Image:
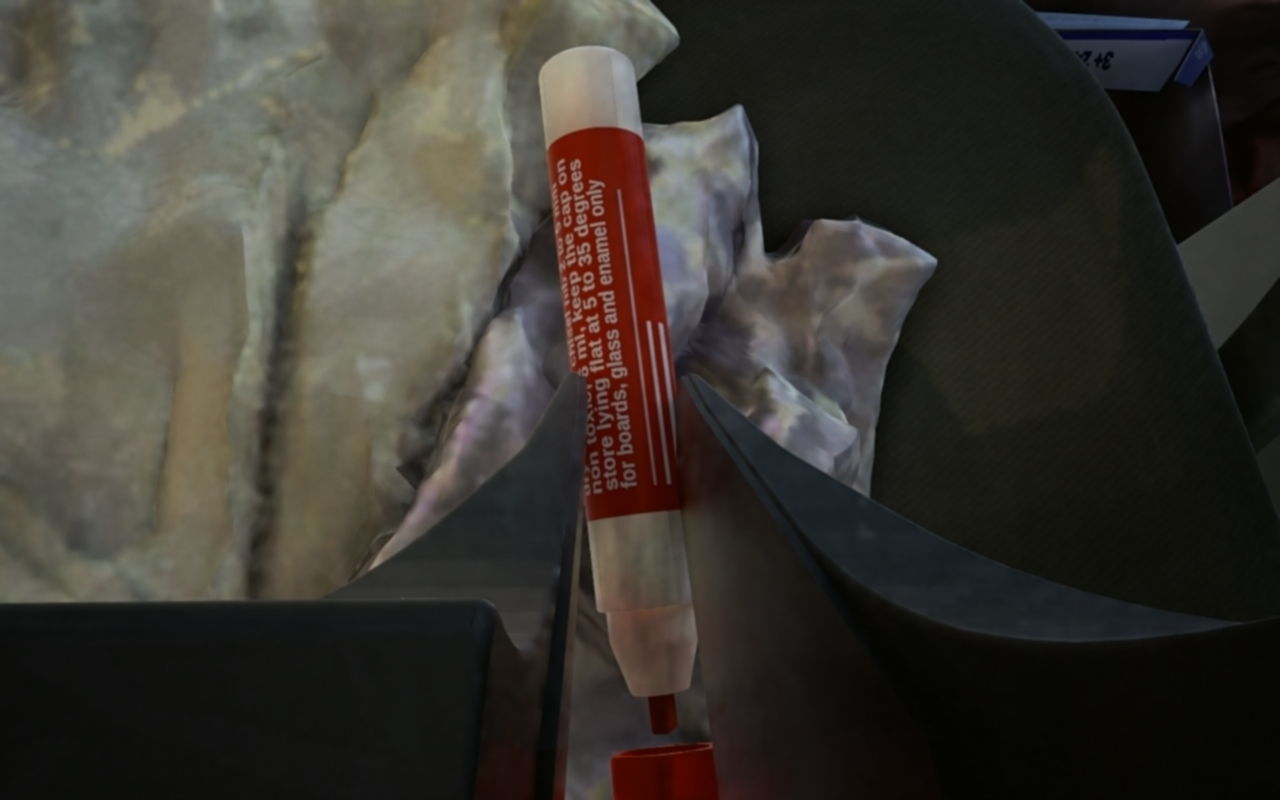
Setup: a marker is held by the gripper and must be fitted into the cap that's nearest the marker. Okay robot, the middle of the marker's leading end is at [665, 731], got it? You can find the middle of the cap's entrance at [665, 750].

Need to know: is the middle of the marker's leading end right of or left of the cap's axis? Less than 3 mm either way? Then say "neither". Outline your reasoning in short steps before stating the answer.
Leading end at [665, 731], cap at [665, 750]
Gap along the axis ≈ 2.8 mm
Pushed straight in, it lands at [667, 750]
Its miss has a component of 2.3 px right
Scale that way ≈ 6.52 px/mm
Offset = 2.3 / 6.52 = 0.4 mm
Answer: neither
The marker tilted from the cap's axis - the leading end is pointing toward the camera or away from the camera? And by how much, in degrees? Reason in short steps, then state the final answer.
If it were straight, the marker would be seen about 86° from end-on
It's seen about 79° from end-on
Its back end leans 86 - 79 = 7° toward the camera, so its leading end points away from the camera
Answer: away, 7°
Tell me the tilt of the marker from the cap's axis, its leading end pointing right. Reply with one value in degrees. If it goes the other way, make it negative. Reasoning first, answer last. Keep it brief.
Leading end at [665, 731]
50 mm back along its center line: [627, 412]
If it were straight, that would be at [634, 419]
The difference has a component of 6.8 px left
At about 5.99 px/mm, that's 6.8 / 5.99 = 1.1 mm
Its back end leans asin(1.1 / 50) = 1° that way, so its leading end points right
Answer: 1
